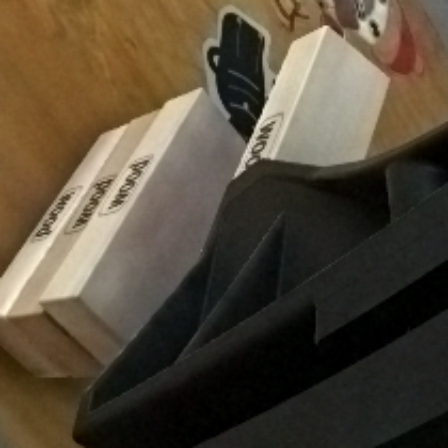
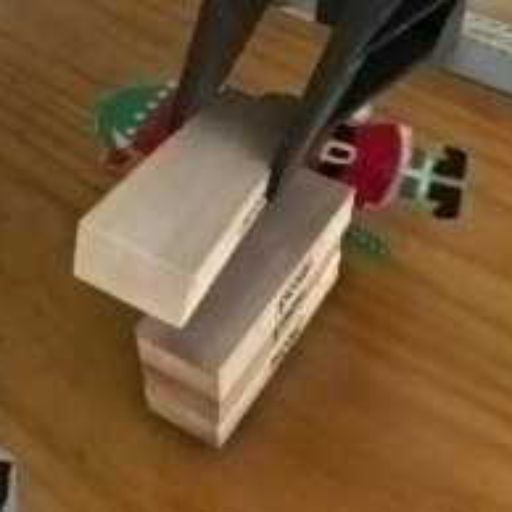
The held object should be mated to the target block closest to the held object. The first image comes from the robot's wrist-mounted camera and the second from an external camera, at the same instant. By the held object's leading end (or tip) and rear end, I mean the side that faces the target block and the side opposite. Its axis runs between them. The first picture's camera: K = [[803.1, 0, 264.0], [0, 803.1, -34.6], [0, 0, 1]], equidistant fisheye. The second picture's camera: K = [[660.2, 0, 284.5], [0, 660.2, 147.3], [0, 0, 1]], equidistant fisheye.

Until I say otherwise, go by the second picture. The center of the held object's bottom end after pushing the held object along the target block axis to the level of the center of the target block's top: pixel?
(202, 267)
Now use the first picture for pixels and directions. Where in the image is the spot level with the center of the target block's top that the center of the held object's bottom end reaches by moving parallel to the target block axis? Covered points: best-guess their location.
(215, 202)
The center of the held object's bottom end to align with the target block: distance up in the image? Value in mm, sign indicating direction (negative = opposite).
0.0
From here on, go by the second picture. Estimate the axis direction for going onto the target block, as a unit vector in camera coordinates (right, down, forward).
[-0.06, 0.78, 0.62]
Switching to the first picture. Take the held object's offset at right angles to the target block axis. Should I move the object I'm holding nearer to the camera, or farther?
I should move it nearer.
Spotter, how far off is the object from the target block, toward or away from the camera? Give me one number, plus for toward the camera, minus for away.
-15.3 mm
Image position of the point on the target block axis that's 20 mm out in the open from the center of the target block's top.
(239, 195)
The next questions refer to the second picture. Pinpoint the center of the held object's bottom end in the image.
(200, 208)
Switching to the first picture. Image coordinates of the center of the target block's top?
(177, 213)
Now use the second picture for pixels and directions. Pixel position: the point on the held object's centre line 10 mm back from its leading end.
(209, 175)
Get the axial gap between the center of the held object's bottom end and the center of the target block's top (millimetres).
20.8 mm
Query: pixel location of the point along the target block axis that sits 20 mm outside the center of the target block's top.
(259, 194)
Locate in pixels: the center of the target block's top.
(256, 250)
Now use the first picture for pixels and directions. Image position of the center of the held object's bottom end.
(278, 184)
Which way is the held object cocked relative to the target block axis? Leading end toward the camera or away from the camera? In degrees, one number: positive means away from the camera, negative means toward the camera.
16
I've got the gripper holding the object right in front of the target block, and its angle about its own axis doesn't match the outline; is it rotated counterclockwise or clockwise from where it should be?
It's rotated 10° counterclockwise from where it should be.
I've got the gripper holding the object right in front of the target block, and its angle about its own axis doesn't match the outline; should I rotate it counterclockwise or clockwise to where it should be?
Rotate it 10° clockwise.
